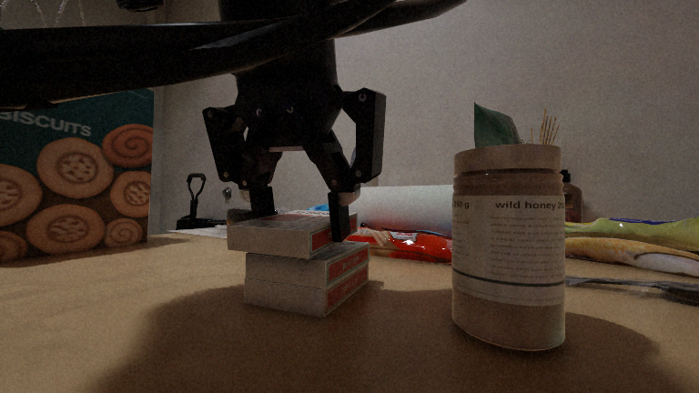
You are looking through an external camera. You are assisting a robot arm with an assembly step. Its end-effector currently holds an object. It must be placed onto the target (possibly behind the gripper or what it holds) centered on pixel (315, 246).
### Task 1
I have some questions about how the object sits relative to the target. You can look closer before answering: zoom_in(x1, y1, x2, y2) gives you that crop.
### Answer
zoom_in(100, 83, 410, 393)
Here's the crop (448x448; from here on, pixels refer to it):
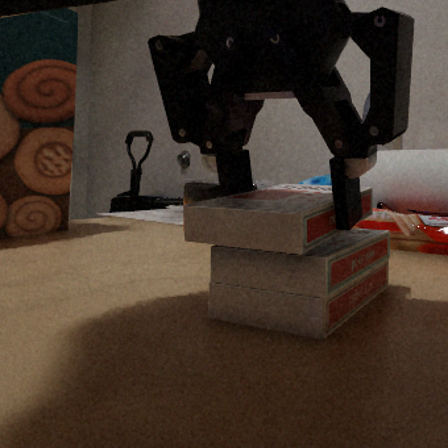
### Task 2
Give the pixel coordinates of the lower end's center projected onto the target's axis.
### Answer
(311, 225)
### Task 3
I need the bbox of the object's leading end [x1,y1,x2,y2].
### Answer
[183, 209, 372, 255]
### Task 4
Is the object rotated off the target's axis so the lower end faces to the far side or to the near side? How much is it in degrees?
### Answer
far side, 5 degrees
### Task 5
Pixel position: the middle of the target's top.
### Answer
(311, 237)
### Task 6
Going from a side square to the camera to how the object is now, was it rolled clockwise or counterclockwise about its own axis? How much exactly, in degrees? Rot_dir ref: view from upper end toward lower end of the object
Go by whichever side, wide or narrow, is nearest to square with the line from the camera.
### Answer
clockwise, 32 degrees
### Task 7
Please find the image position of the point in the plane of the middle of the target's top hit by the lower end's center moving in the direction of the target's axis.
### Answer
(291, 238)
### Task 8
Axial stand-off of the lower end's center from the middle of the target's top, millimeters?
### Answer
6 mm
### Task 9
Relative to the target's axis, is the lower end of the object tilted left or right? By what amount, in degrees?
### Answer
right, 2 degrees
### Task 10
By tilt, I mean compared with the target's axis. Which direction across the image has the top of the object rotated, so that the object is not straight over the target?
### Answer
Left
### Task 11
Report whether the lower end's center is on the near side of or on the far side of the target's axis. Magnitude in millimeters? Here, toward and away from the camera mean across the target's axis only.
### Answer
Unclear from this view: somewhere between 8 mm to the near side and 12 mm to the far side. A closer look or another angle would help.
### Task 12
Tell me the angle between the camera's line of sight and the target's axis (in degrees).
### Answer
81 degrees
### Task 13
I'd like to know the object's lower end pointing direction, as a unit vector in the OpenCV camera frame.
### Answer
[0.01, 1.00, 0.07]
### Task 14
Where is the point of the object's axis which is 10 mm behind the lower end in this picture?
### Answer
(290, 209)
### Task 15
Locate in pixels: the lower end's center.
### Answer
(291, 226)
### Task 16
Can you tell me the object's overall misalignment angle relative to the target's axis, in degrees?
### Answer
5 degrees
